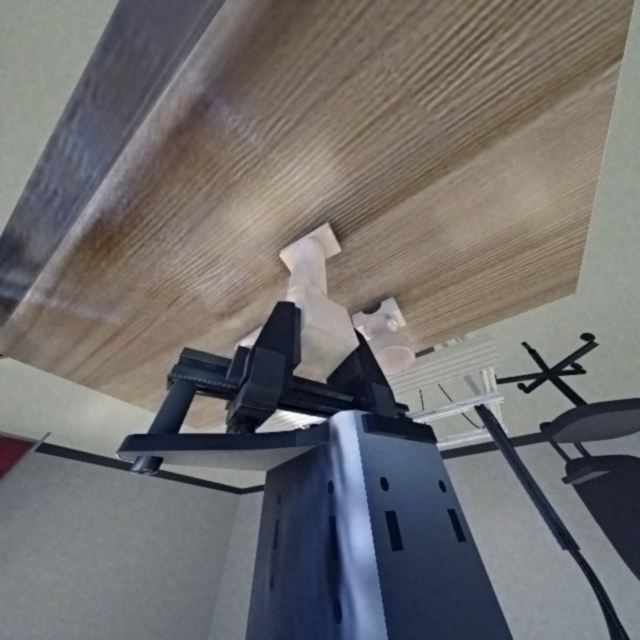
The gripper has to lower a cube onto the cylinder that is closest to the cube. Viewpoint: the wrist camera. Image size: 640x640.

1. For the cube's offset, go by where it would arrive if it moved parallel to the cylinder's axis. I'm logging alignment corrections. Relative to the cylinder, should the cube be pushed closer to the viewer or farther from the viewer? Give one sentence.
It should be pushed farther from the viewer.
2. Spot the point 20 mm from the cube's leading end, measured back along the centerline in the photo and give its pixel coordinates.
(316, 339)
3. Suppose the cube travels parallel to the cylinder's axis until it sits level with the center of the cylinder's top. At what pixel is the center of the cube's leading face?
(313, 295)
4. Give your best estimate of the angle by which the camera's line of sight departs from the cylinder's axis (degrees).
35
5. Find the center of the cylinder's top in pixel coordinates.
(306, 302)
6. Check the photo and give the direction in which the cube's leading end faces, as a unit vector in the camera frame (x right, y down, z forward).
[-0.11, -0.62, 0.78]
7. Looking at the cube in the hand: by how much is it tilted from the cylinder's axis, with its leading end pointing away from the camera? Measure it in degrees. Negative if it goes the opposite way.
2
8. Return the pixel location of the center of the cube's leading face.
(313, 316)
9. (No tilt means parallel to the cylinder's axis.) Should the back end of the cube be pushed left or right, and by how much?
Left, 5°
